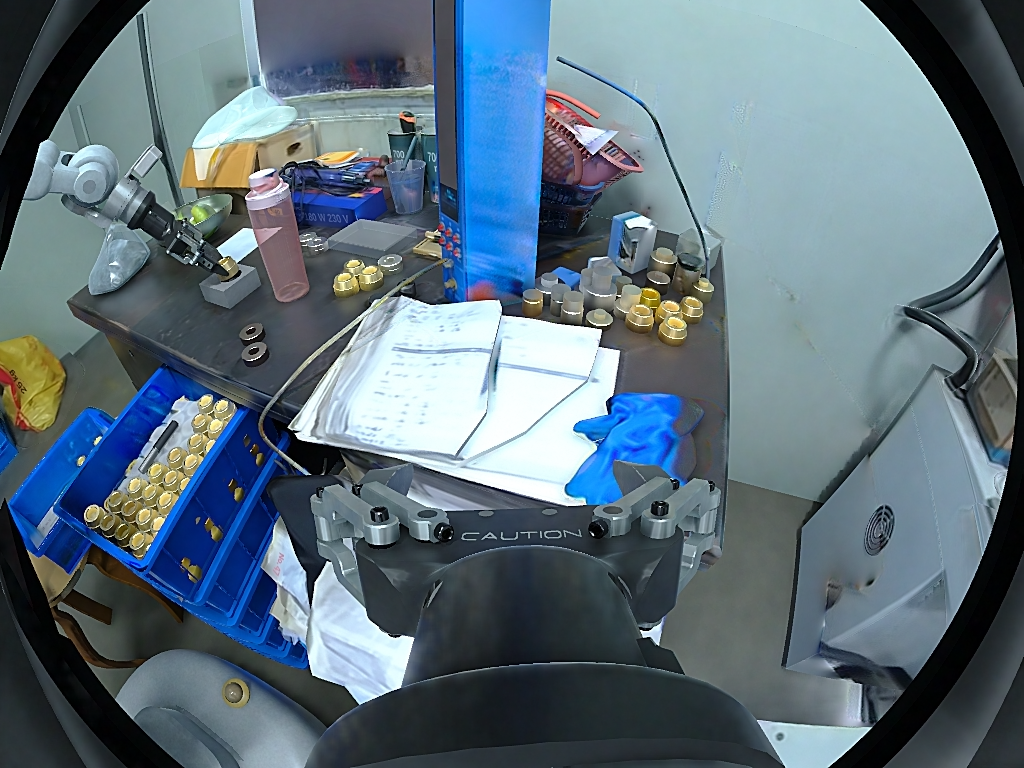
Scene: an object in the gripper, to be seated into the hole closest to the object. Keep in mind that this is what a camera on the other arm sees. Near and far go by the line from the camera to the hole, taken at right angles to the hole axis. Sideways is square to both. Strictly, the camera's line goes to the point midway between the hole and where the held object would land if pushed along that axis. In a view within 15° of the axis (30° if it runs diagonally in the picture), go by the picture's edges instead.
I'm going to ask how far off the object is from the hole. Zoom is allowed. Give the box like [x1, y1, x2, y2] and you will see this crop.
[170, 240, 270, 340]
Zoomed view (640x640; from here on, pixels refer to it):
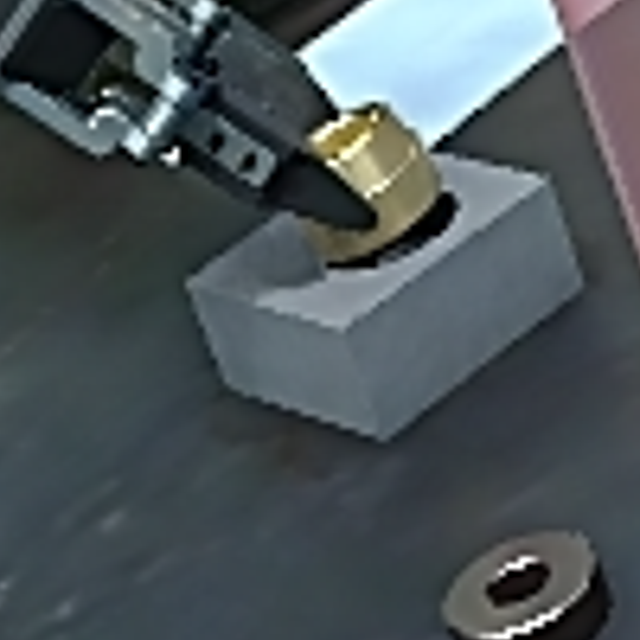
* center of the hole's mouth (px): (390, 230)
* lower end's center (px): (380, 217)
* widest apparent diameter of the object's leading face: 146 px
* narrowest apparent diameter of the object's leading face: 49 px
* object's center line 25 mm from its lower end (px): (340, 143)
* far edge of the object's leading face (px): (373, 193)
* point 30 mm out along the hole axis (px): (358, 135)
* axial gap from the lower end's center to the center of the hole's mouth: 5.4 mm
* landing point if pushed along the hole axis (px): (386, 234)
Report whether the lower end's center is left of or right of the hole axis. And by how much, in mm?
left, 1.4 mm
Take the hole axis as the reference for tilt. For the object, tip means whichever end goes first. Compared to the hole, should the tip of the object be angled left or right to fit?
Left.
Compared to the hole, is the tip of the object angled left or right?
Right.
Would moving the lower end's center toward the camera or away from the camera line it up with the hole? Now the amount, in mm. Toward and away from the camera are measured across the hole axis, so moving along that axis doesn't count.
Hard to tell from this view: probably between 8.0 mm toward and 11.0 mm away. I'd look again from closer, or from another side.
